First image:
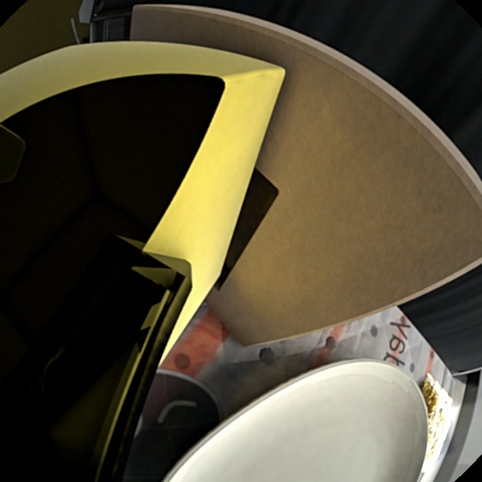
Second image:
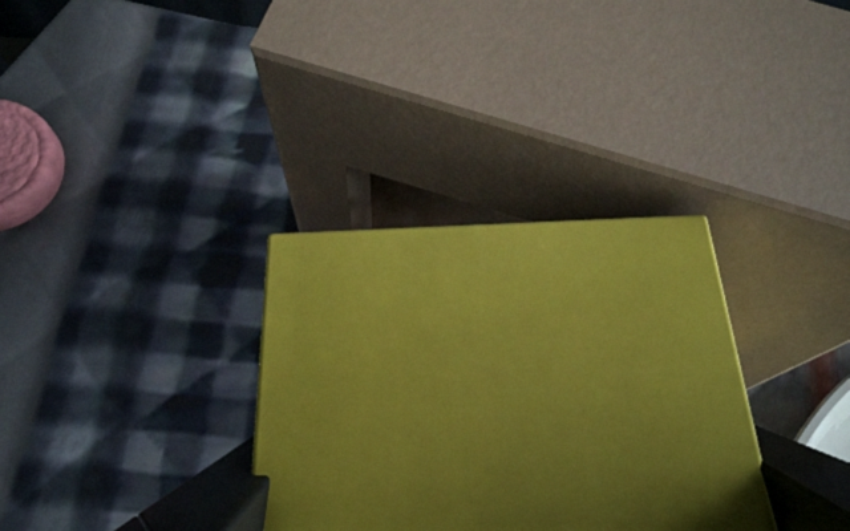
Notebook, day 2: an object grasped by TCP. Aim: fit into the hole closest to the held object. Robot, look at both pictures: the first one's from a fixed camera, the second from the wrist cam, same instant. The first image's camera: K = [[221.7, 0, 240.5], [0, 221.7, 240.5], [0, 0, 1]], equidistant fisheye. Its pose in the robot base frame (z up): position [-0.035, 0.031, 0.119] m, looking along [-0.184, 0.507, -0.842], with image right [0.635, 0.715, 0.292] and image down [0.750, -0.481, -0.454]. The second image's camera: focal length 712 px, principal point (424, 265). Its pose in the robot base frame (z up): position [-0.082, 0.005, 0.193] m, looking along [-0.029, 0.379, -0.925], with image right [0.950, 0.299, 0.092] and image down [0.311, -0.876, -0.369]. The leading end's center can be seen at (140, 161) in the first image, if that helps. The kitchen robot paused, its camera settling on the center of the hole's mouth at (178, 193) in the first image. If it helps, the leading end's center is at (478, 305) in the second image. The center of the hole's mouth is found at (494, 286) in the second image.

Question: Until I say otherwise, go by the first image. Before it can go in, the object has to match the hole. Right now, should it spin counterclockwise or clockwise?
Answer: clockwise

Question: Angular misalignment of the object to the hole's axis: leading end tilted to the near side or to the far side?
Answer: far side

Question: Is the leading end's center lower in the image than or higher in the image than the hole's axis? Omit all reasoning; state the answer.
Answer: higher

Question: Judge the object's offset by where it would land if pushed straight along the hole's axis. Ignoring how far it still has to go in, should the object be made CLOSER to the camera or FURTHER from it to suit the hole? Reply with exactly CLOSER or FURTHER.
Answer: FURTHER

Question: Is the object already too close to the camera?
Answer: Yes

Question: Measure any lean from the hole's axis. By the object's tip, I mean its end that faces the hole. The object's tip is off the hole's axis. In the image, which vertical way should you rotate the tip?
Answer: Down

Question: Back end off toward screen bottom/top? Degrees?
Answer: Toward screen bottom, 13°
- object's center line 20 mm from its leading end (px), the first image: (78, 209)
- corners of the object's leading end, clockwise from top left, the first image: (71, 45), (288, 68), (220, 273), (100, 196)
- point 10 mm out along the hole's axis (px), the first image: (152, 206)
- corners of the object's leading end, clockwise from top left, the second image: (266, 231), (707, 212), (613, 351), (333, 363)
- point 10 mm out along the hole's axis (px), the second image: (480, 332)
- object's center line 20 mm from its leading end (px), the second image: (486, 422)
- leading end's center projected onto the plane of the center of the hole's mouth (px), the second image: (495, 247)
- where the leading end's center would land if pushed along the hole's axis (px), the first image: (178, 147)

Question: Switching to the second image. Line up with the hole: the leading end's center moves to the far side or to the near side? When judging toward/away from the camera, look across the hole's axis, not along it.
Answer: far side
